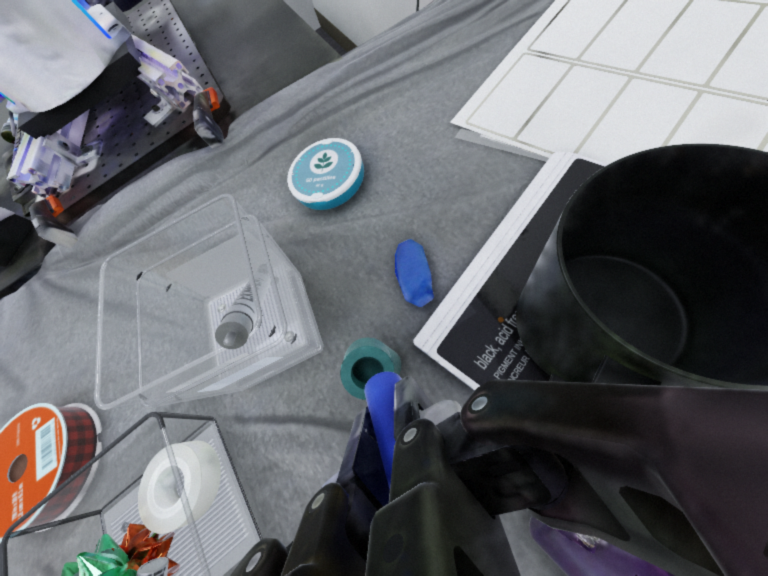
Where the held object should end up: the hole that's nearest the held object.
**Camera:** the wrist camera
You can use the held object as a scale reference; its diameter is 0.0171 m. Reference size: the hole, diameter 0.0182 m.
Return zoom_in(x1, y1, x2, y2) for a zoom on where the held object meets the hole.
zoom_in(340, 320, 450, 430)
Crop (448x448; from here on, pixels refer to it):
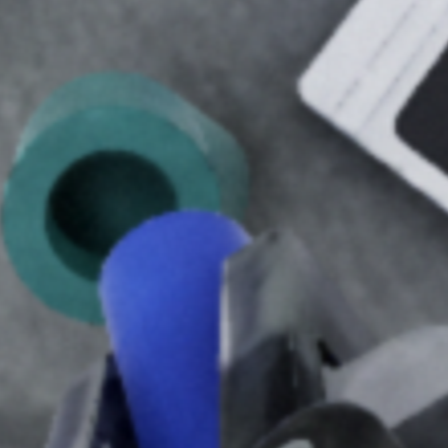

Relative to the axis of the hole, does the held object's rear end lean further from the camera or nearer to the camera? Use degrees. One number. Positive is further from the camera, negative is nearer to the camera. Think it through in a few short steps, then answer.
If it were straight, the held object would be seen about 20° from end-on
It's seen about 43° from end-on
Its rear end leans 43 - 20 = 23° further from the camera, so its leading end points nearer to the camera
Answer: 23

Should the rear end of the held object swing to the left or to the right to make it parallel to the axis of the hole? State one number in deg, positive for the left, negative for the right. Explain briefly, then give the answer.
Leading end at (178, 274)
10 mm back along its center line: (201, 344)
If it were straight, that would be at (184, 310)
The difference has a component of 15.1 px to the right
At about 10.22 px/mm, that's 15.1 / 10.22 = 1.5 mm
Its rear end leans asin(1.5 / 10) = 9° that way, so its leading end points to the left
Answer: 9

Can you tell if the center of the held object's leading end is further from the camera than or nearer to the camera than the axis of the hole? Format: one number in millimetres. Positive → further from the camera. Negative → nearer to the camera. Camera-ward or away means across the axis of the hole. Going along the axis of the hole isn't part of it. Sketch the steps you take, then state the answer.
Leading end at (178, 274), hole at (112, 216)
Gap along the axis ≈ 34.3 mm
Pushed straight in, it lands at (164, 184)
Its miss has a component of 27.6 px nearer to the camera
Scale that way ≈ 7.4 px/mm
Offset = 27.6 / 7.4 = 3.7 mm
Answer: -3.7

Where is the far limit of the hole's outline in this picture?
(116, 284)

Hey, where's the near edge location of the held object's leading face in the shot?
(180, 208)

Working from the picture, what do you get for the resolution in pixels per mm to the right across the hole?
7.5

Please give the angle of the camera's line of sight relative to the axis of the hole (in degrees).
17

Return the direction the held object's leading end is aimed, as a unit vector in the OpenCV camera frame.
[-0.22, -0.38, 0.90]

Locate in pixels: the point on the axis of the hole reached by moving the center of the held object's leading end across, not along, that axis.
(111, 315)
